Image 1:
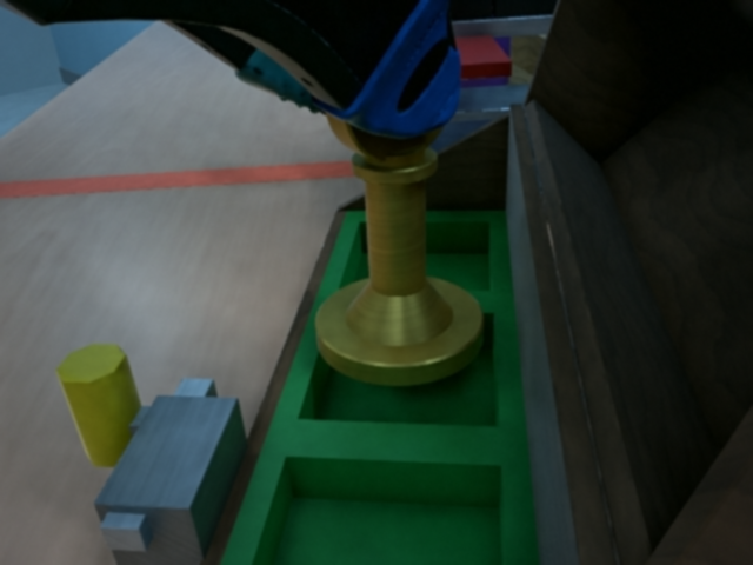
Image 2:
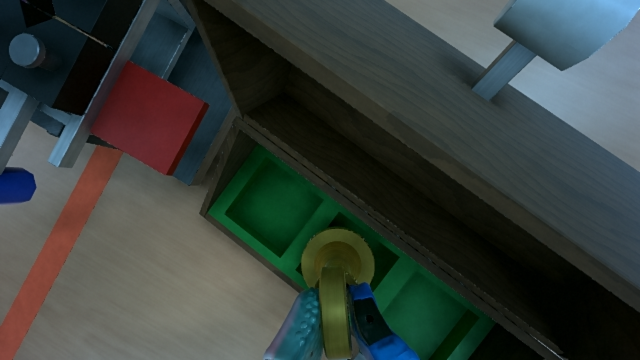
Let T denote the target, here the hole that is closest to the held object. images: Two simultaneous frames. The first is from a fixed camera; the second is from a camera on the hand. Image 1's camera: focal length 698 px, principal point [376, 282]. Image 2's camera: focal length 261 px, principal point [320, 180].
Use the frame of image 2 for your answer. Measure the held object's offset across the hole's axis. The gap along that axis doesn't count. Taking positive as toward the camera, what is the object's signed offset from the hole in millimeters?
+2.1 mm
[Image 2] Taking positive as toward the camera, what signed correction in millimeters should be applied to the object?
-2.1 mm
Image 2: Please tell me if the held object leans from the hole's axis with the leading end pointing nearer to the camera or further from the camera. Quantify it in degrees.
1° further
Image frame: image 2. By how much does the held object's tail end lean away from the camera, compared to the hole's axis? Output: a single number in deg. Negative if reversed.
-1
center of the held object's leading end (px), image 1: [399, 335]
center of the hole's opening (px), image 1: [405, 361]
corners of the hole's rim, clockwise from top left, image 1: [331, 309], [494, 312], [500, 427], [296, 419]
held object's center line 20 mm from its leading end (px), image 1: [397, 262]
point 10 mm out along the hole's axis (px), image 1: [403, 326]
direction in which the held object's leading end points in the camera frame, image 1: [0.04, 0.87, 0.50]
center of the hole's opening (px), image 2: [346, 263]
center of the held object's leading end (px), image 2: [337, 262]
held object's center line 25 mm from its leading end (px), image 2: [337, 276]
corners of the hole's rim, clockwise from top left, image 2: [339, 210], [400, 257], [354, 317], [294, 270]
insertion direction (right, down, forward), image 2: [0.07, 0.02, 1.00]
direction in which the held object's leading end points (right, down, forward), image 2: [0.08, 0.04, 1.00]
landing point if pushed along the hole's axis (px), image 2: [337, 260]
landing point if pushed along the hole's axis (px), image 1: [400, 347]
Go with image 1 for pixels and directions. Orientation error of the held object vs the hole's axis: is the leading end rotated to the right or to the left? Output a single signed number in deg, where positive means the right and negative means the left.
-1
